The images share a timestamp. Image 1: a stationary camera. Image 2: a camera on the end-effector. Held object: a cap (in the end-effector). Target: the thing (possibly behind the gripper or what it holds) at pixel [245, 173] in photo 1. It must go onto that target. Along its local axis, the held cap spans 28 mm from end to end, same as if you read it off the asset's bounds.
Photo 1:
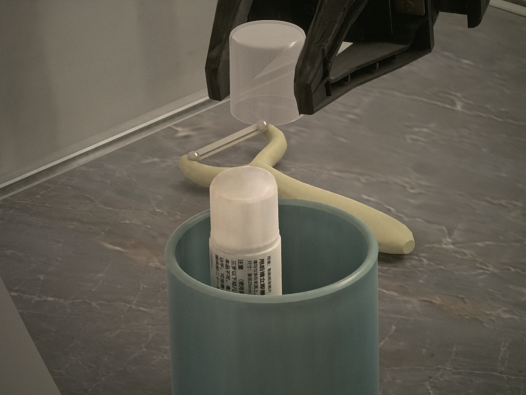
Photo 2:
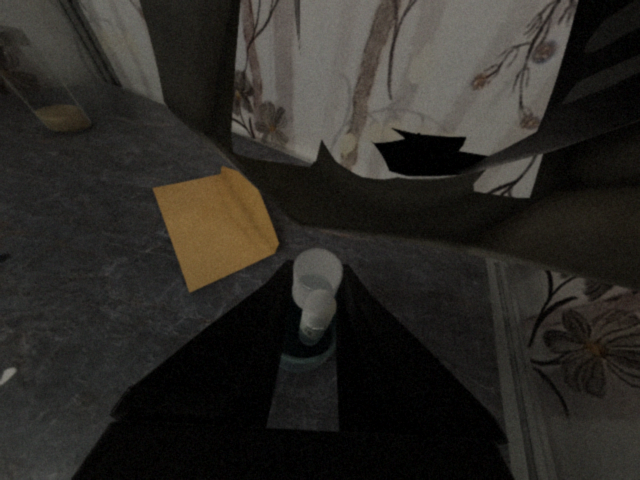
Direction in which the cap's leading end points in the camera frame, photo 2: [-0.12, 0.62, 0.77]
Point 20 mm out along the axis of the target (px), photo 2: x=326, y=292
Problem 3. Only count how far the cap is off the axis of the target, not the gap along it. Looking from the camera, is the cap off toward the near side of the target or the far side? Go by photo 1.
Near side
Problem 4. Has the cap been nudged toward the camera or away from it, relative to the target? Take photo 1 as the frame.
Toward it
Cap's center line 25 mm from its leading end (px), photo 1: x=267, y=41
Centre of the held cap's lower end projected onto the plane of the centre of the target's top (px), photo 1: x=270, y=174
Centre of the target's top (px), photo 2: x=321, y=304
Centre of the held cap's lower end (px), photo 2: x=313, y=291
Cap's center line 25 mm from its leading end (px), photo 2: x=318, y=270
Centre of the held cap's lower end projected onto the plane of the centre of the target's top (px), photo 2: x=309, y=305
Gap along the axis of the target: 24.1 mm
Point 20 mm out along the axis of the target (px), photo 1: x=243, y=120
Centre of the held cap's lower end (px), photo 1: x=268, y=110
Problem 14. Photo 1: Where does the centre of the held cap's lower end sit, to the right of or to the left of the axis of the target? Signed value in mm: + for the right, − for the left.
8.5
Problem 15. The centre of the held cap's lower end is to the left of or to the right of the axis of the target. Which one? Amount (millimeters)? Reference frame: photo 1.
Right, 8.5 mm
